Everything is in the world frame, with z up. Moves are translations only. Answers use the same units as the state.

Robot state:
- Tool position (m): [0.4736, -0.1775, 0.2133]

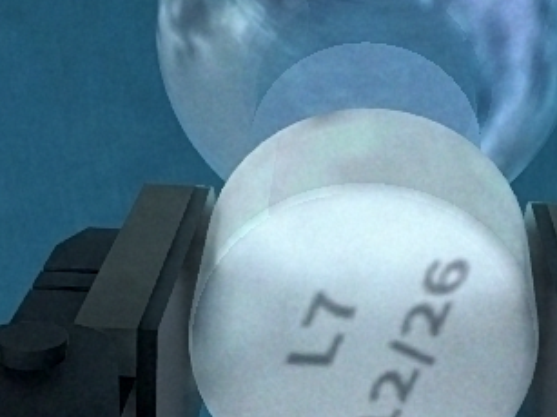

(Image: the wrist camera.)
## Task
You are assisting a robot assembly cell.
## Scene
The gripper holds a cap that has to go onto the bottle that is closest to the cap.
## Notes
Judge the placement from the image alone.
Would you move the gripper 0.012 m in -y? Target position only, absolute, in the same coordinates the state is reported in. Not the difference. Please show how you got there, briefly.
Now at [0.4736, -0.1775, 0.2133]
Move by [0.0000, -0.0120, 0.0000]
x: 0.4736 + 0.0000 = 0.4736
y: -0.1775 - 0.0120 = -0.1895
z: 0.2133 + 0.0000 = 0.2133
Answer: [0.4736, -0.1895, 0.2133]

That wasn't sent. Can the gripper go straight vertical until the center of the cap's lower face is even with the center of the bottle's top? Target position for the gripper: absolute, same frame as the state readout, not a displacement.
[0.4736, -0.1775, 0.1928]
